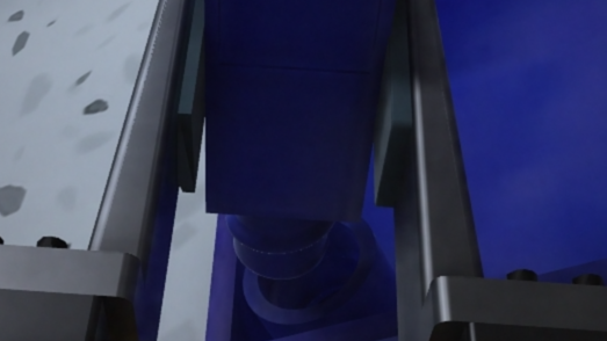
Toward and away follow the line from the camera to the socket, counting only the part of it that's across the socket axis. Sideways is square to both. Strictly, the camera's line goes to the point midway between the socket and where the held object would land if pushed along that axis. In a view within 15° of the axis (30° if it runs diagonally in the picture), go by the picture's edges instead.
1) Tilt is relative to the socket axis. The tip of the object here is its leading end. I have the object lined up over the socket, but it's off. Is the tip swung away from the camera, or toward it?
Away from the camera.
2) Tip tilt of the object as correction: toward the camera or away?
As correction, the tip should be tilted 13.7° toward the camera.
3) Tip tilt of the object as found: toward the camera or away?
As found, the tip is tilted 13.7° away from the camera.
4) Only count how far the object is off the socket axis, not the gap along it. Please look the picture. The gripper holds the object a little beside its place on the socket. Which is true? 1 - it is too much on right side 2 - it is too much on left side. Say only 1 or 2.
2
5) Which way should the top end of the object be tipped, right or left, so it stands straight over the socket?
It should be tipped left.
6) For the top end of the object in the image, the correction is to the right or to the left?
left
